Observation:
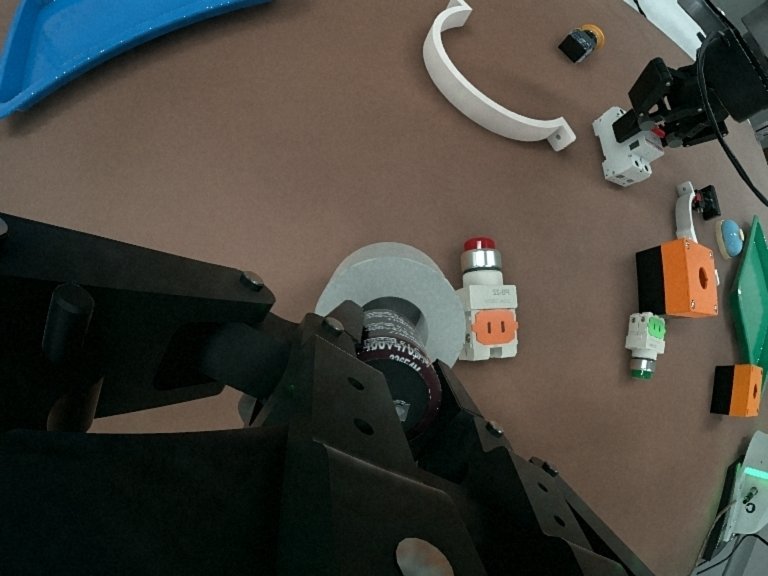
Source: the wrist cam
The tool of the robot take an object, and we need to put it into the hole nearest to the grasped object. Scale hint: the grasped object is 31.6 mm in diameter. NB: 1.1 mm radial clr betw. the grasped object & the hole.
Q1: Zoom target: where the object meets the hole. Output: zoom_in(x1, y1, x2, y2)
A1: zoom_in(300, 270, 470, 440)
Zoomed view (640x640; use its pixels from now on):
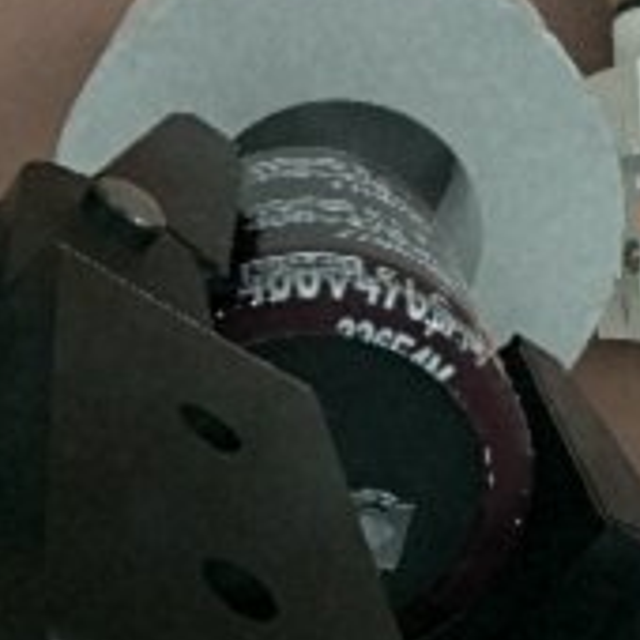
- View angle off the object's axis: 18.2°
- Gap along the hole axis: 15.1 mm
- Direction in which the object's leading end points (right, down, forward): [-0.02, -0.14, 0.99]

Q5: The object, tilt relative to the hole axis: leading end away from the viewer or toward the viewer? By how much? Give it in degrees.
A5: 7.5° away
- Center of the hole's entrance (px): [336, 240]
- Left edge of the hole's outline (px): [189, 241]
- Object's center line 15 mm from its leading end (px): [305, 342]
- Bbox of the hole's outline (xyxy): [189, 99, 483, 369]
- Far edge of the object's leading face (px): [306, 430]
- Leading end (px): [303, 292]
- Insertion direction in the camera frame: [0.00, -0.27, 0.96]
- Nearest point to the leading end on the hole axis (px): [339, 297]
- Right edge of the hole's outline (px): [483, 237]
